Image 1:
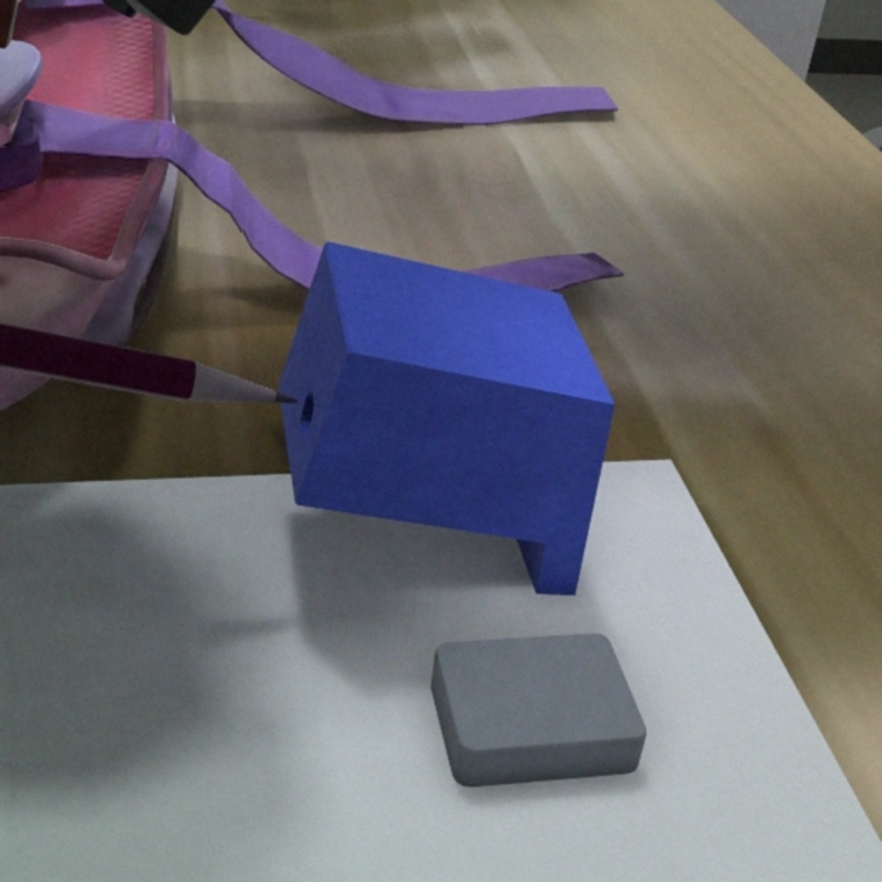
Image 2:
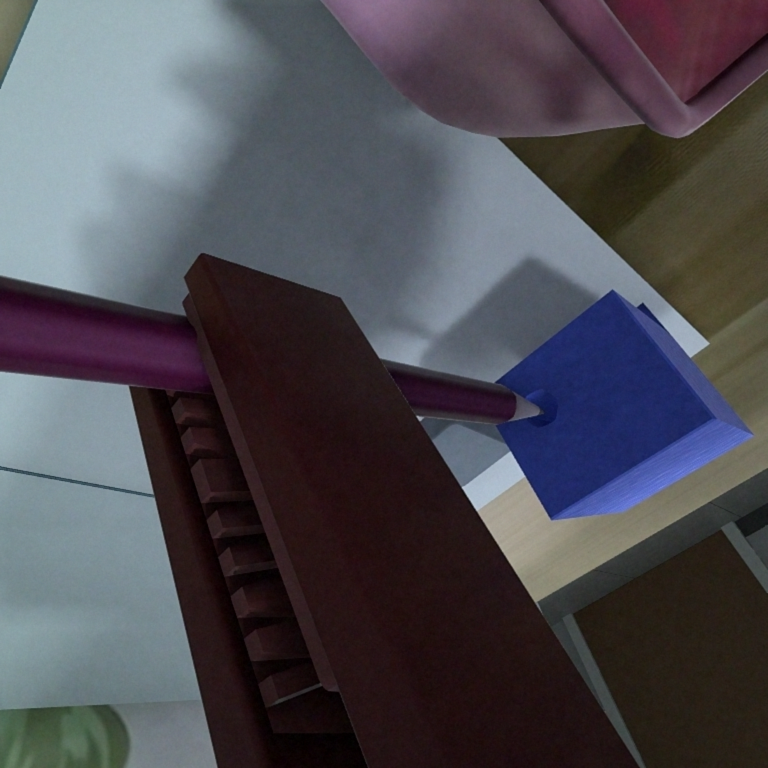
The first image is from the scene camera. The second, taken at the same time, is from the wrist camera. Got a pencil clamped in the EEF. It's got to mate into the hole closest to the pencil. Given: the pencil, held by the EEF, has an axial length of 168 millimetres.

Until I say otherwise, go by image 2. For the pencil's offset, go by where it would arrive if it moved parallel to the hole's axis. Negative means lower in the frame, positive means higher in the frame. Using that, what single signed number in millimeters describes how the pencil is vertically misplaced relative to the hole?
-1 mm
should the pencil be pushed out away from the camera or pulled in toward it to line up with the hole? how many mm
pushed out away from the camera, 2 mm
